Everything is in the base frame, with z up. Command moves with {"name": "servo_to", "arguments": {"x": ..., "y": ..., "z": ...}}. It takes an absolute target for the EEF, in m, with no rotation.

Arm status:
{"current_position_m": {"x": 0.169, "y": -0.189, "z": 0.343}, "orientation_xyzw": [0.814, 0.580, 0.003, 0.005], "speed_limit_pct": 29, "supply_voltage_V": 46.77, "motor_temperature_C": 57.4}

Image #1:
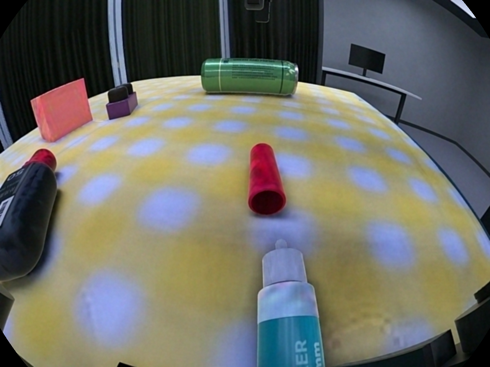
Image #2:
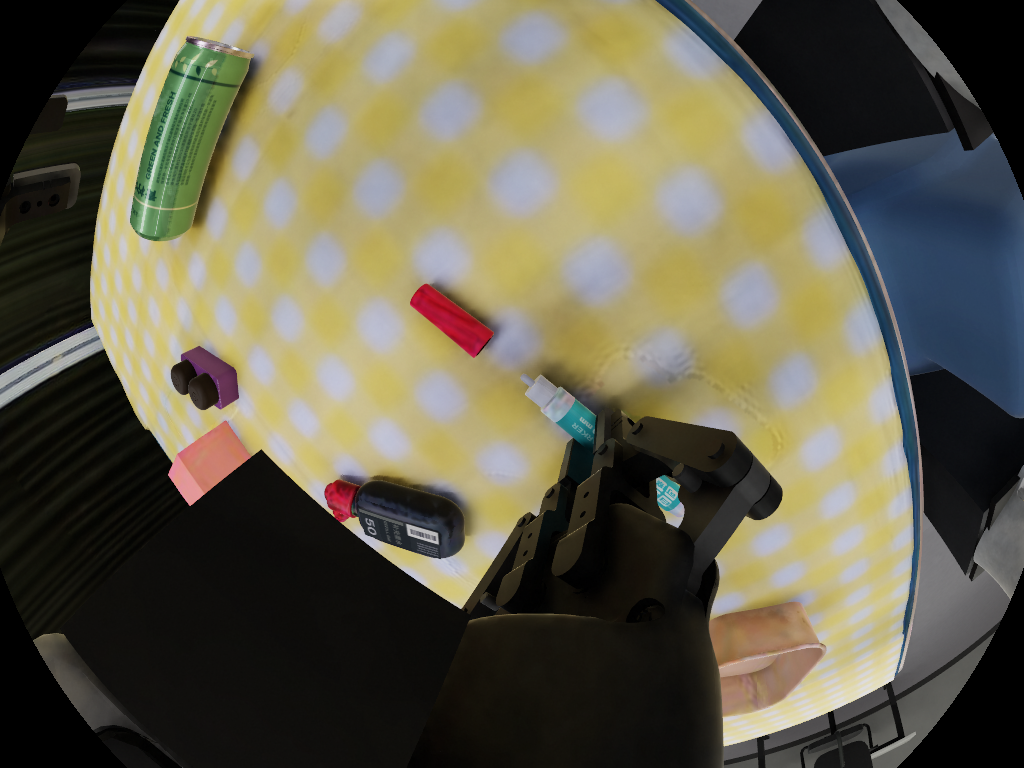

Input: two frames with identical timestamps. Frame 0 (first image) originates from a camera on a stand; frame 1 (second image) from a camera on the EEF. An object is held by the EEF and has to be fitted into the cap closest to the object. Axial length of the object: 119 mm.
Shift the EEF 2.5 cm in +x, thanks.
{"name": "servo_to", "arguments": {"x": 0.194, "y": -0.189, "z": 0.343}}
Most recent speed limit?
29%
